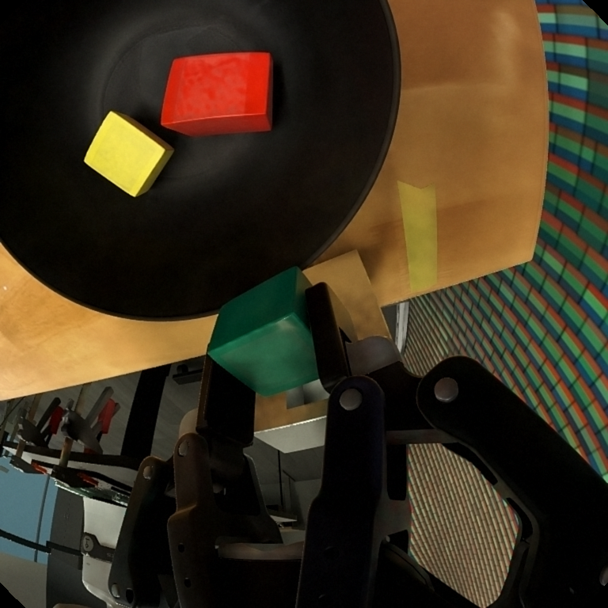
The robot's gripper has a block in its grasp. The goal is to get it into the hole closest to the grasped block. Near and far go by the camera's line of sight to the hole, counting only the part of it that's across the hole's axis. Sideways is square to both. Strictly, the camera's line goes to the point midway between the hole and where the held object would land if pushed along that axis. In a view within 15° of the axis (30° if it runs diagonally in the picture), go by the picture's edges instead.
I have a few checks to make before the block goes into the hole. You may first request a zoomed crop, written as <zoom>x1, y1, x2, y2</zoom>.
<zoom>220, 260, 400, 440</zoom>
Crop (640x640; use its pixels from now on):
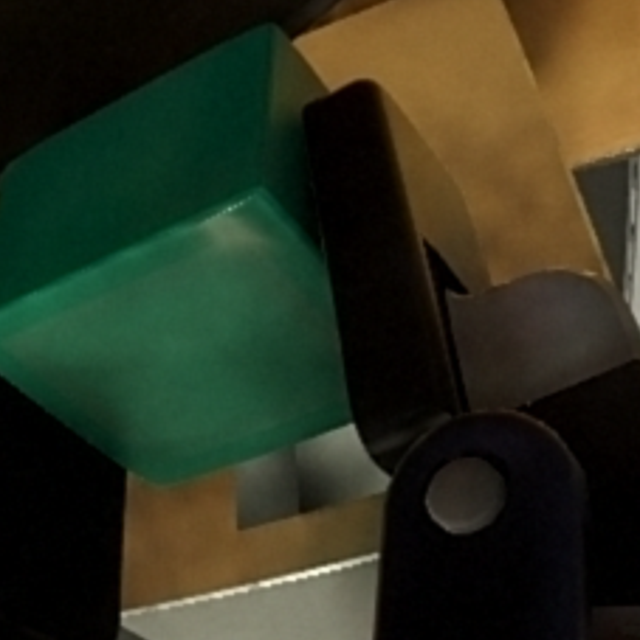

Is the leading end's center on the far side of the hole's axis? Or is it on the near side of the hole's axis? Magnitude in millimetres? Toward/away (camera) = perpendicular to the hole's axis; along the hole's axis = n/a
2.4 mm to the near side

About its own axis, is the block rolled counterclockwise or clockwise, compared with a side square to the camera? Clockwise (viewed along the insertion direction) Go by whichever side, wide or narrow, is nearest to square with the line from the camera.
clockwise

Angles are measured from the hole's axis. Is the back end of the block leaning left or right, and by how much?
Left, 3°

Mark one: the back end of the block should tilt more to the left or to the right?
right

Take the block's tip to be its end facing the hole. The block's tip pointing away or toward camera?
toward

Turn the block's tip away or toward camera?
away

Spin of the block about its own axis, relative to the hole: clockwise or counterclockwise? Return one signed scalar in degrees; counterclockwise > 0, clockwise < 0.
0

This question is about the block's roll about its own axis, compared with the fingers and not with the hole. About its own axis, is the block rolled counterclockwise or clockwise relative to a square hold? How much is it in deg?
1° clockwise
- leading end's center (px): (298, 364)
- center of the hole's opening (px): (365, 407)
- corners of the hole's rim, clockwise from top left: (229, 369), (484, 284), (526, 448), (236, 531)
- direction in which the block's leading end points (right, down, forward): [0.50, 0.66, 0.56]
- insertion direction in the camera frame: [0.41, 0.65, 0.64]
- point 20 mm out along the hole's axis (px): (299, 321)
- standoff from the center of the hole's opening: 17.1 mm
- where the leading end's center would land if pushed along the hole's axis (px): (355, 434)
